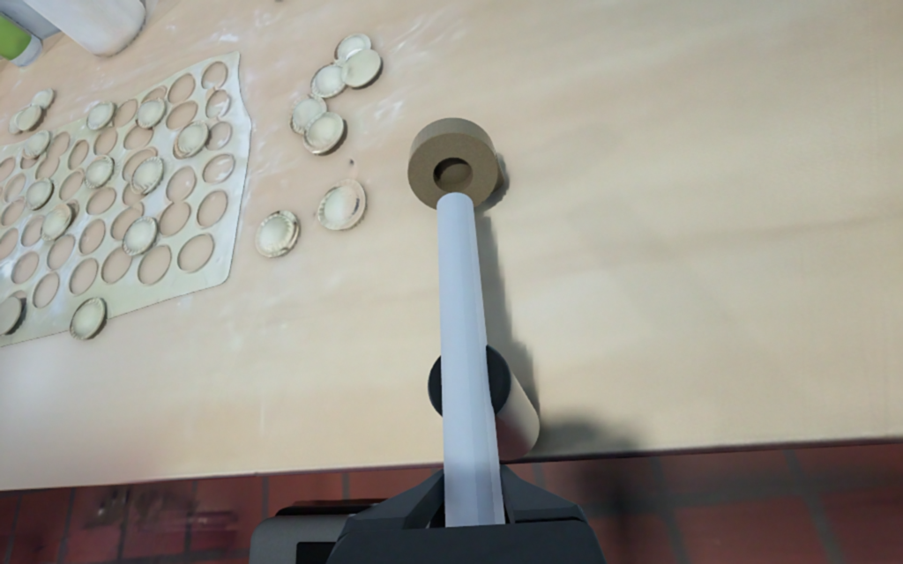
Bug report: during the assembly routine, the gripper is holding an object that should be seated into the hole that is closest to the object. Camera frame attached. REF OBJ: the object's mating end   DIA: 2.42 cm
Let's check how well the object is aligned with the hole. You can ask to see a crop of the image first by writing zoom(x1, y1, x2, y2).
zoom(340, 120, 570, 350)
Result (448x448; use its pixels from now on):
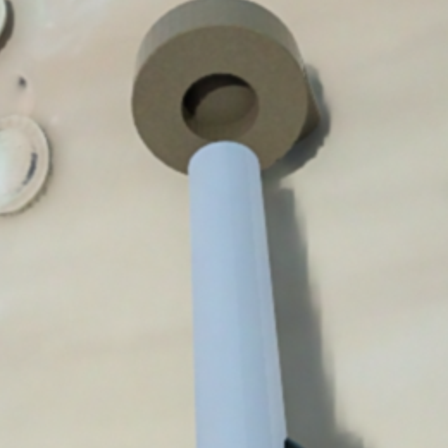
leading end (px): (223, 167)
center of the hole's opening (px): (220, 108)
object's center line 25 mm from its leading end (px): (227, 221)
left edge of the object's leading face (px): (188, 169)
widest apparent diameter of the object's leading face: 71 px
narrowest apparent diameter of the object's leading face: 51 px
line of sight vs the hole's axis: 31 degrees
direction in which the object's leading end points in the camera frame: [-0.04, -0.81, 0.58]
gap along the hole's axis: 33.4 mm
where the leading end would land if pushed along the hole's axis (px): (221, 115)

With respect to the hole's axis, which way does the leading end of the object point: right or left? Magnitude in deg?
1 degree left

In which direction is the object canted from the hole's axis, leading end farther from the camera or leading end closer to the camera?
closer

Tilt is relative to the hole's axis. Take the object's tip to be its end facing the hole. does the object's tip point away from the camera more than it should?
no

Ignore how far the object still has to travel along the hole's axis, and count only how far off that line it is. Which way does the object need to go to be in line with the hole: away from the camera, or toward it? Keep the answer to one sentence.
It needs to go toward the camera.

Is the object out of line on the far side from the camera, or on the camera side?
On the far side from the camera, 2.8 mm.
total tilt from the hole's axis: 9 degrees
